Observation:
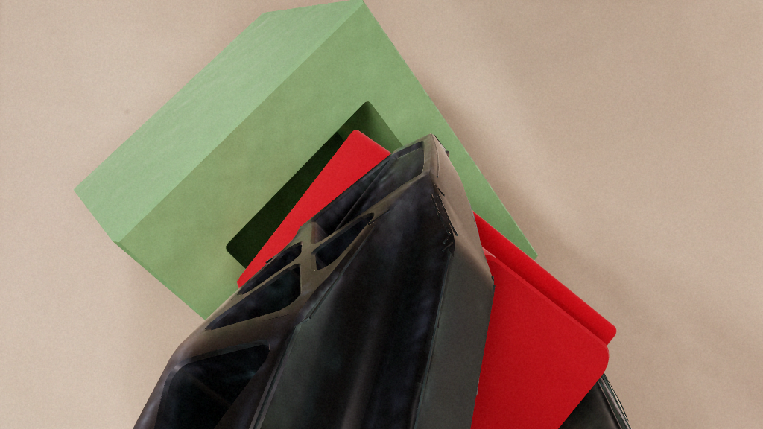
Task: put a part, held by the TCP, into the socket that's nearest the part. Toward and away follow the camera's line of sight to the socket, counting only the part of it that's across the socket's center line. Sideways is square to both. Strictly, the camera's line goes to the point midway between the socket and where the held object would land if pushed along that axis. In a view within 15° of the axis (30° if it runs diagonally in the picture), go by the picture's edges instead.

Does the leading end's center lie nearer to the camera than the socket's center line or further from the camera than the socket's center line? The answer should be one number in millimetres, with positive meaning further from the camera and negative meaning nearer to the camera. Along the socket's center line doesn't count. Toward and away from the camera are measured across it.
0
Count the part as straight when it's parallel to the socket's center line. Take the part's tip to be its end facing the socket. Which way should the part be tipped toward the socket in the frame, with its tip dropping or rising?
dropping
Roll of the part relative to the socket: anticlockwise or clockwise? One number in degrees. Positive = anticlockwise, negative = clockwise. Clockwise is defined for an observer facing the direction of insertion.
11.8
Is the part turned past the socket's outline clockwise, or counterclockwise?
counterclockwise
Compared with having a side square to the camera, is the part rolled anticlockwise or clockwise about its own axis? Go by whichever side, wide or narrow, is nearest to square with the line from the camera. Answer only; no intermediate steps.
anticlockwise
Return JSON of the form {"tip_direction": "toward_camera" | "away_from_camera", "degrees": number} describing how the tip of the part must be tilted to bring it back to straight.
{"tip_direction": "toward_camera", "degrees": 6.8}
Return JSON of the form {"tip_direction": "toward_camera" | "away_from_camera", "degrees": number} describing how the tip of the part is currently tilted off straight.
{"tip_direction": "away_from_camera", "degrees": 6.8}
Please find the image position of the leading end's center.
(366, 255)
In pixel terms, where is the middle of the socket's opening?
(358, 238)
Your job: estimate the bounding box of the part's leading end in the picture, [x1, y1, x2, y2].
[234, 127, 483, 366]
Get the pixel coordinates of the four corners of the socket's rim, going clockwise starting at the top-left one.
(367, 99), (467, 231), (349, 368), (223, 247)
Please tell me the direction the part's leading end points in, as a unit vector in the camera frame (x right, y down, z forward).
[-0.33, -0.32, 0.89]
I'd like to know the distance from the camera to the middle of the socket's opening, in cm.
11.9 cm
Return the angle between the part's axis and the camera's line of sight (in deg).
29.1°
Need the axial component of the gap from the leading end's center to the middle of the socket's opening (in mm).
5 mm
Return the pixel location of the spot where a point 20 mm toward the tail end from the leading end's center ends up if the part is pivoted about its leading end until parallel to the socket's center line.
(433, 289)
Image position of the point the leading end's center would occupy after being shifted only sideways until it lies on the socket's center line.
(371, 245)
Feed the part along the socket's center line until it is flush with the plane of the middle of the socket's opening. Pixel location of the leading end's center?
(353, 248)
